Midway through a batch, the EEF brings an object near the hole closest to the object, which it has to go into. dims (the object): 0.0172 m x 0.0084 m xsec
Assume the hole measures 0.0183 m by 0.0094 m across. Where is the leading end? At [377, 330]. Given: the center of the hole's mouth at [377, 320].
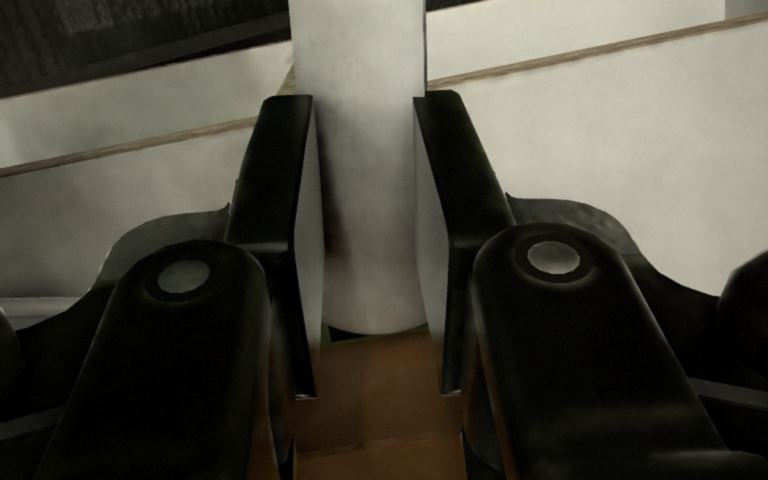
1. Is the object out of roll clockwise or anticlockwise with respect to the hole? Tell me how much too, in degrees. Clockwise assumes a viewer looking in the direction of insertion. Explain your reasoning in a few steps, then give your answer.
Across its leading end, its midline runs from [355, 330] to [400, 330]
Matched to the hole, that would run from [355, 332] to [400, 329]
So it's rolled about 10° clockwise
=> 10 degrees clockwise
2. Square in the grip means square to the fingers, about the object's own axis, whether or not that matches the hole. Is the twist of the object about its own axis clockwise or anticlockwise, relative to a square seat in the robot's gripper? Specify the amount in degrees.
9 degrees clockwise
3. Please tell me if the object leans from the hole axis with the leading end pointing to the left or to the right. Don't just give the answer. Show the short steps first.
Leading end at [377, 330]
30 mm back along its center line: [368, 146]
If it were straight, that would be at [344, 150]
The difference has a component of 24.7 px to the right
At about 6.98 px/mm, that's 24.7 / 6.98 = 3.5 mm
Its rear end leans asin(3.5 / 30) = 7° that way, so its leading end points to the left
=> Left
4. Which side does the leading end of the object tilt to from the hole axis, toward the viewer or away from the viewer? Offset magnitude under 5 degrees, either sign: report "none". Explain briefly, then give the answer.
Leading end at [377, 330]
30 mm back along its center line: [368, 146]
If it were straight, that would be at [344, 150]
The difference has a component of 0.9 px away from the viewer
At about 1.68 px/mm, that's 0.9 / 1.68 = 0.5 mm
Its rear end leans asin(0.5 / 30) = 1° that way, so its leading end points toward the viewer
=> none
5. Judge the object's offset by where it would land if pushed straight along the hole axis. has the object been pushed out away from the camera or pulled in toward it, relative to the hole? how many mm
pulled in toward the camera, 7.2 mm
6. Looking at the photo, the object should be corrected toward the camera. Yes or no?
No
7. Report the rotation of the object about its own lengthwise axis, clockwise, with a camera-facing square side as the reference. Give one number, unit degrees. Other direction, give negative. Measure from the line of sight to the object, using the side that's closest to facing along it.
+8
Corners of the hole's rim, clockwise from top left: [325, 315], [426, 298], [433, 324], [324, 343]
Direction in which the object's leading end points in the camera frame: [0.04, 0.93, 0.35]
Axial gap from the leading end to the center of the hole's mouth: 2.1 mm
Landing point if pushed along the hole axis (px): [379, 341]
